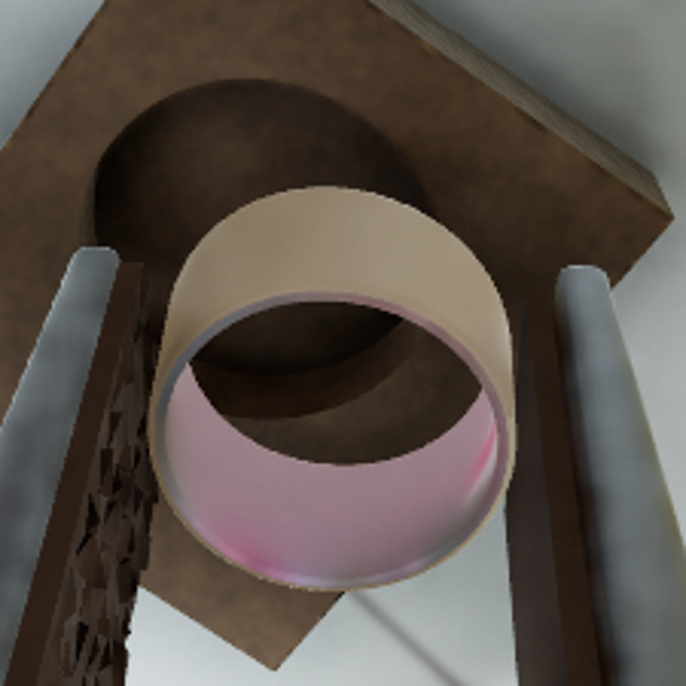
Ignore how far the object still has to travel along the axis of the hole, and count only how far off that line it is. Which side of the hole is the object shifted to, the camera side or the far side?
The far side, 1.4 mm.
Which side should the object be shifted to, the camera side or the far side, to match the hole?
The camera side, 1.4 mm.
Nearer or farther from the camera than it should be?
farther
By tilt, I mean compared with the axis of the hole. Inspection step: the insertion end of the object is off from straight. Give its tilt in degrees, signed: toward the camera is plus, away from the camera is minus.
7°
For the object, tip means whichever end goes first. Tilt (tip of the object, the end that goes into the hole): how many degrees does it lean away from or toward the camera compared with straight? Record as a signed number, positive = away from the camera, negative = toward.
-7°
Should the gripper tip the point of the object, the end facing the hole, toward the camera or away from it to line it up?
Away from it
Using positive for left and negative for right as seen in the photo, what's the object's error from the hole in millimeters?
-8.5 mm
